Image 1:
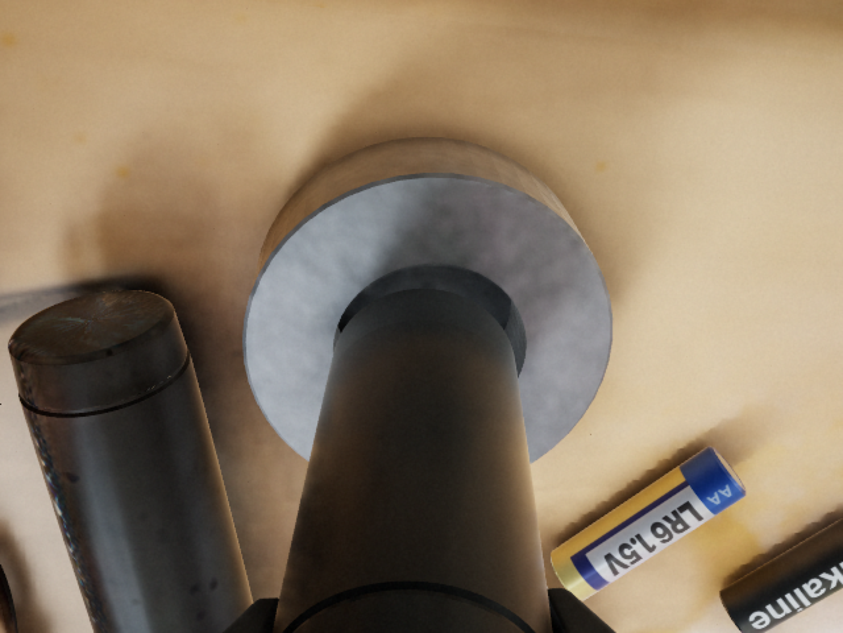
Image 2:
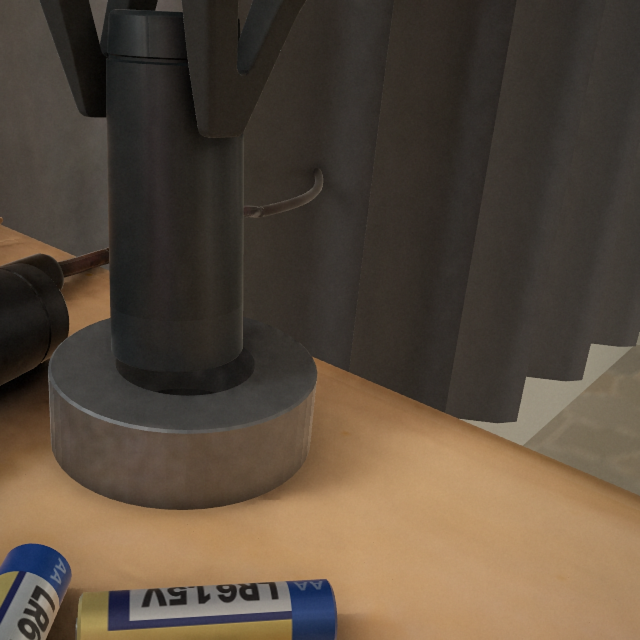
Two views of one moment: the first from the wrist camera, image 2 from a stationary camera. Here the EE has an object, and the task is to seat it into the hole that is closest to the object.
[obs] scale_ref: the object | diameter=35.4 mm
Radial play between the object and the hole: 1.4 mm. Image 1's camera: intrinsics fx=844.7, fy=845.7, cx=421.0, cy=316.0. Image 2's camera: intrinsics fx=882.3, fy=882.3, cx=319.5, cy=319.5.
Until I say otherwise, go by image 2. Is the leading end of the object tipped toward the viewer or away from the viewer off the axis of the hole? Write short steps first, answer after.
If it were straight, the object would be seen about 64° from end-on
It's seen about 69° from end-on
Its back end leans 69 - 64 = 5° away from the viewer, so its leading end points toward the viewer
So: toward
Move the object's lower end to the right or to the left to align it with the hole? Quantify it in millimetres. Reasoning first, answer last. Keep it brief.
Leading end at [177, 348], hole at [186, 361]
Gap along the axis ≈ 4.3 mm
Pushed straight in, it lands at [177, 362]
Its miss has a component of 8.7 px to the left
Scale that way ≈ 3.67 px/mm
Offset = 8.7 / 3.67 = 2.4 mm
So: right, 2.4 mm
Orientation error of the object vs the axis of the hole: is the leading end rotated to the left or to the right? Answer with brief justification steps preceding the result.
Leading end at [177, 348]
50 mm back along its center line: [176, 164]
If it were straight, that would be at [182, 169]
The difference has a component of 7.0 px to the left
At about 4.01 px/mm, that's 7.0 / 4.01 = 1.7 mm
Its back end leans asin(1.7 / 50) = 2° that way, so its leading end points to the right
So: right
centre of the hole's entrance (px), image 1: [430, 352]
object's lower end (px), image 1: [423, 371]
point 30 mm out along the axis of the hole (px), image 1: [443, 444]
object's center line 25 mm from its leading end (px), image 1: [420, 444]
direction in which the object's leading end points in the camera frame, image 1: [0.02, -0.42, 0.91]
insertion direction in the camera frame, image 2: [-0.09, 0.91, 0.41]
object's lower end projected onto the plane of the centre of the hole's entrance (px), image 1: [422, 360]
